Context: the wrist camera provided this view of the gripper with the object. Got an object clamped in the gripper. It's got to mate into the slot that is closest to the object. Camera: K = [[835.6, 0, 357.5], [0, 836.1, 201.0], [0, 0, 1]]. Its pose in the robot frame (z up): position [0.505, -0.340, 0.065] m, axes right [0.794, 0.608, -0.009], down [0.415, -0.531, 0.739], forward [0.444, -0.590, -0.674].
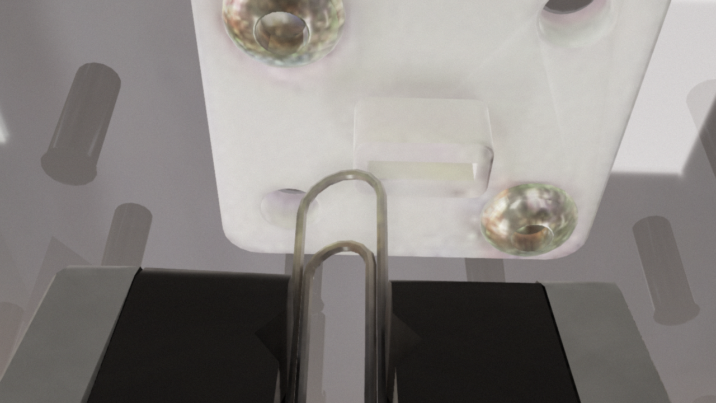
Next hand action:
Roll the object 20 degrees clockwise, as seen from its tail end. Shift the object 7 mm right and 4 mm away from the camera. Then guide it straight in.

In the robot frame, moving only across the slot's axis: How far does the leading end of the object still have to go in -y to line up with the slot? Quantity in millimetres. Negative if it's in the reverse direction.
-1

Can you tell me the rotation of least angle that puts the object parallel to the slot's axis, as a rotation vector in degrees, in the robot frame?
[0, 0, 0]

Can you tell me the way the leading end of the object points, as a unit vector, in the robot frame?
[0.00, 0.01, -1.00]
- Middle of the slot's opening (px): (422, 172)
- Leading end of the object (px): (342, 171)
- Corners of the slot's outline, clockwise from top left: (368, 161), (477, 164), (474, 182), (367, 179)
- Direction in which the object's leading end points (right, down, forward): [0.01, -0.74, 0.67]
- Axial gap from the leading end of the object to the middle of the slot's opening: 4 mm
